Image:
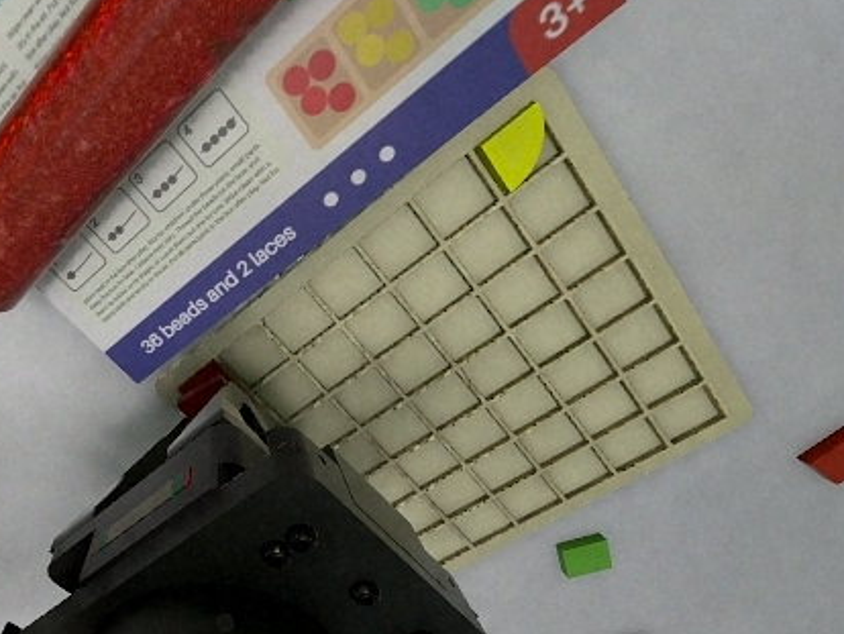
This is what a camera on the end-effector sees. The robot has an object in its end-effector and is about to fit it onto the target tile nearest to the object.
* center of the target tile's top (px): [211, 392]
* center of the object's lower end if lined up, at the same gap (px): [211, 411]
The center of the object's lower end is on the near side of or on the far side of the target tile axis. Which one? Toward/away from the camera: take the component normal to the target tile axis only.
near side
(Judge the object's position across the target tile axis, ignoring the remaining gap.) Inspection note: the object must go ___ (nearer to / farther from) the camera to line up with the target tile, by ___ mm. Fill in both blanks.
Farther from, 4 mm
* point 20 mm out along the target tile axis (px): [211, 415]
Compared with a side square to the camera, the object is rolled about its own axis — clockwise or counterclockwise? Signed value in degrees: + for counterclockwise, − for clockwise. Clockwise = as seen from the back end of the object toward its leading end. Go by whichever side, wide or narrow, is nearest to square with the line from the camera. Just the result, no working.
+35
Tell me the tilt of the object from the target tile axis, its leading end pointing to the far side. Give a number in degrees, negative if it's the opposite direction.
-2
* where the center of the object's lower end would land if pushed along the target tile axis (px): [213, 385]
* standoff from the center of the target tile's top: 18 mm
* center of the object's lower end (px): [213, 404]
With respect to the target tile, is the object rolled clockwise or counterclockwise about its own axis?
clockwise
